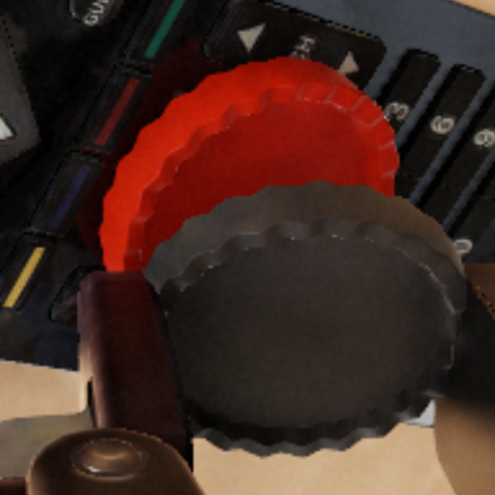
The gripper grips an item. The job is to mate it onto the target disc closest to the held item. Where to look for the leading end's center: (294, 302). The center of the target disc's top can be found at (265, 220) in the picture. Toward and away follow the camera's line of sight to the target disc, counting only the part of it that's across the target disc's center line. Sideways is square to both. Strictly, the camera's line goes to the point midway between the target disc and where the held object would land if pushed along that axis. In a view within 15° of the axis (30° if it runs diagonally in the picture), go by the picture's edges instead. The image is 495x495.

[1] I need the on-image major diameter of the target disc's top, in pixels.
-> 318 px
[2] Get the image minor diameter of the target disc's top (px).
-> 208 px
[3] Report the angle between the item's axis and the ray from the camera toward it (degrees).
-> 46°
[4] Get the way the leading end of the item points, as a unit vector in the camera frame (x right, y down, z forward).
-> [0.01, -0.65, 0.76]
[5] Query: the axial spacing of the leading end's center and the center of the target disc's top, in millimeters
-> 11.5 mm
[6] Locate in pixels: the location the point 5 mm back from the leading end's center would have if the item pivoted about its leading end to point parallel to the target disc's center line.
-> (321, 333)
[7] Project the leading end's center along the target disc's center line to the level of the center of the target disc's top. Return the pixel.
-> (235, 237)
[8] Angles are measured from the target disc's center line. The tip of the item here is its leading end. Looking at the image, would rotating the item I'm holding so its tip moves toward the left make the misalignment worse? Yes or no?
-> No
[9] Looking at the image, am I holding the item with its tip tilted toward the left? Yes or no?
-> No
